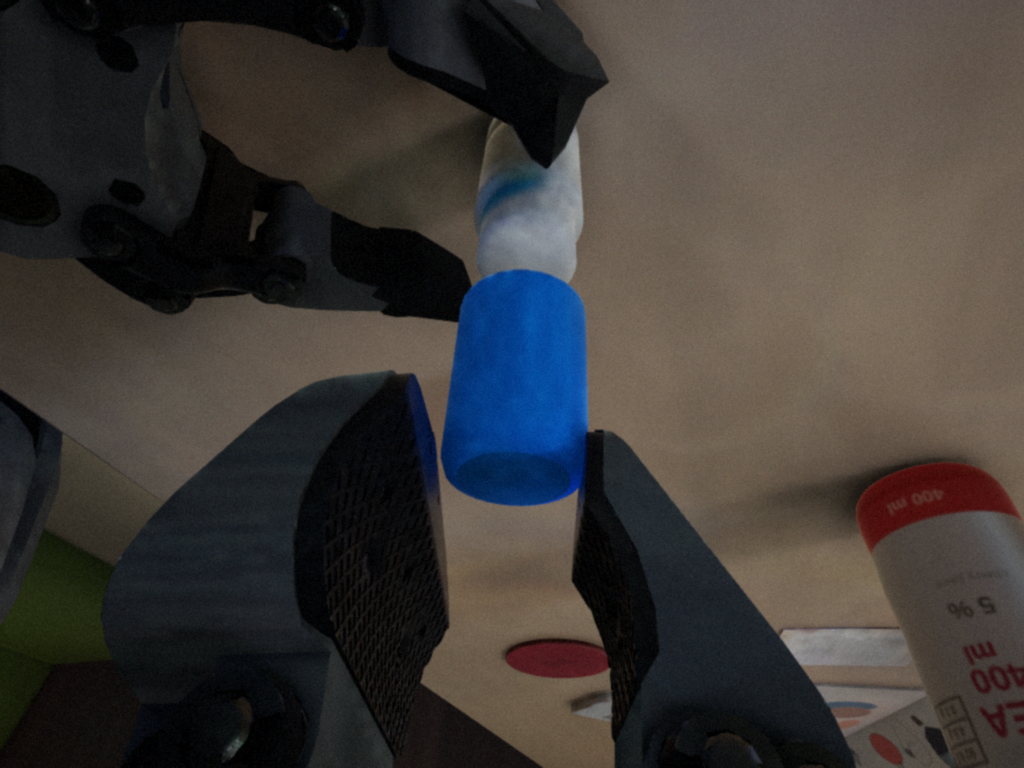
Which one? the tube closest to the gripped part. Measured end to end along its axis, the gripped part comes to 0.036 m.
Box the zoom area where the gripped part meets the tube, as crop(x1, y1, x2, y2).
crop(310, 60, 760, 510)
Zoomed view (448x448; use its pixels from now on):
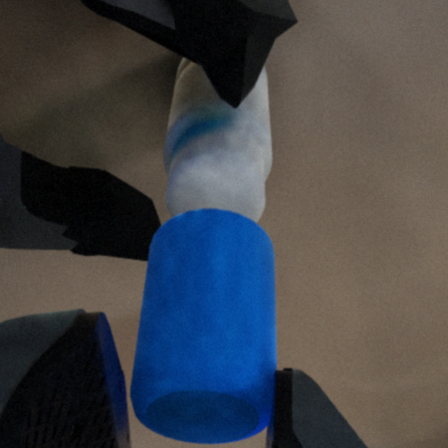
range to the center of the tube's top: 12.6 cm
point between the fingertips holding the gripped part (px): [198, 375]
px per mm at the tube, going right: 4.6
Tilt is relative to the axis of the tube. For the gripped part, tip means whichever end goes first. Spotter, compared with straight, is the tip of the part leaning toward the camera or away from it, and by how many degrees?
Toward the camera, 6°
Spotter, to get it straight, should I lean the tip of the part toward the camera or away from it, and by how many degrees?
Away from the camera, 6°
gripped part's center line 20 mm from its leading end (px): [207, 337]
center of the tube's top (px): [215, 203]
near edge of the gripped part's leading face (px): [214, 207]
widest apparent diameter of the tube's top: 101 px
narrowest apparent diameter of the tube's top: 84 px
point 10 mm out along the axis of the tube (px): [213, 232]
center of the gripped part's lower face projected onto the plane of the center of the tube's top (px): [214, 205]
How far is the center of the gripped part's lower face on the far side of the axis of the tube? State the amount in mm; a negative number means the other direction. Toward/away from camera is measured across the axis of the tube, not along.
0
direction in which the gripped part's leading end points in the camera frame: [0.05, -0.80, 0.60]
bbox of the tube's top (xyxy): [165, 159, 265, 243]
